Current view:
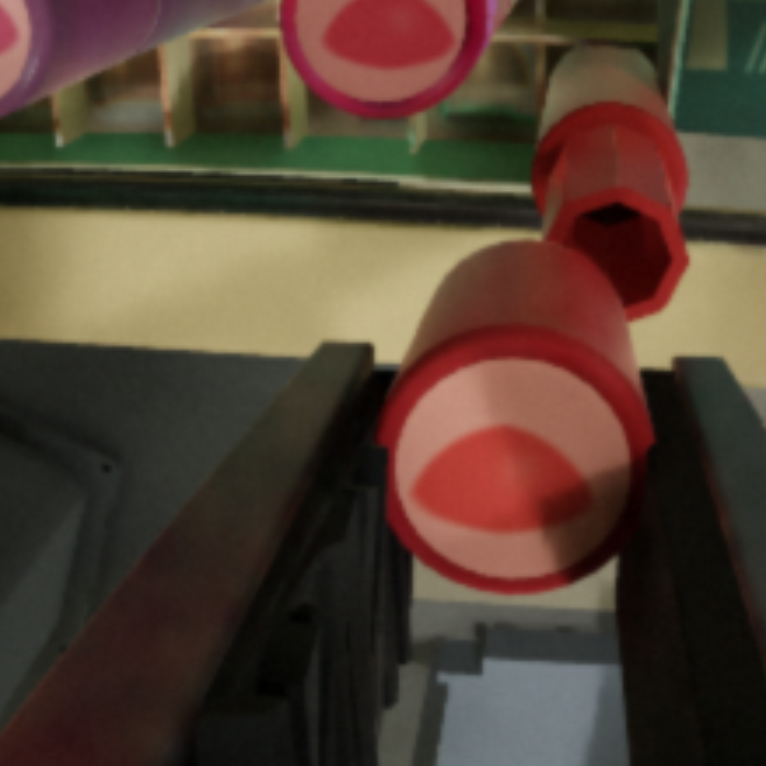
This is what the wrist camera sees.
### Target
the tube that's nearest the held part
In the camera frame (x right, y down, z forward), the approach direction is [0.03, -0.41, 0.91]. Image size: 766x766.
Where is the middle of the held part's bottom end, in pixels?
(525, 339)
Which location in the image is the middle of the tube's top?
(614, 258)
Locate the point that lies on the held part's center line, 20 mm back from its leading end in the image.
(518, 416)
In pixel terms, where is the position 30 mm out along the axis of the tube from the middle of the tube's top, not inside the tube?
(622, 405)
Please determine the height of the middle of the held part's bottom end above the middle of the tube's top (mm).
6 mm
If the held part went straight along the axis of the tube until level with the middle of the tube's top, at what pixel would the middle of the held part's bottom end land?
(529, 311)
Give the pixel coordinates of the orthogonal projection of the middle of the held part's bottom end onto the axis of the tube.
(615, 283)
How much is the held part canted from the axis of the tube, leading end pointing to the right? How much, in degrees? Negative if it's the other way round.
-1
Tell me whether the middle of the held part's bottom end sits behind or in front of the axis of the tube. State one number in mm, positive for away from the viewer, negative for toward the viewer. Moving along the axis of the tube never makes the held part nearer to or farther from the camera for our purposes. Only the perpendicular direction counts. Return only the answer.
5
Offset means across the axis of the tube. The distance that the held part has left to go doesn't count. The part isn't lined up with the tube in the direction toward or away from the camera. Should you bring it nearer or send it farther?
Nearer
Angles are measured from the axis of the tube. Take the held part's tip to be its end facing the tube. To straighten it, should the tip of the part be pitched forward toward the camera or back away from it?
The tip should be pitched forward toward the camera.
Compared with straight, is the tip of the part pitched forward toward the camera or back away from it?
The tip is pitched back away from the camera.
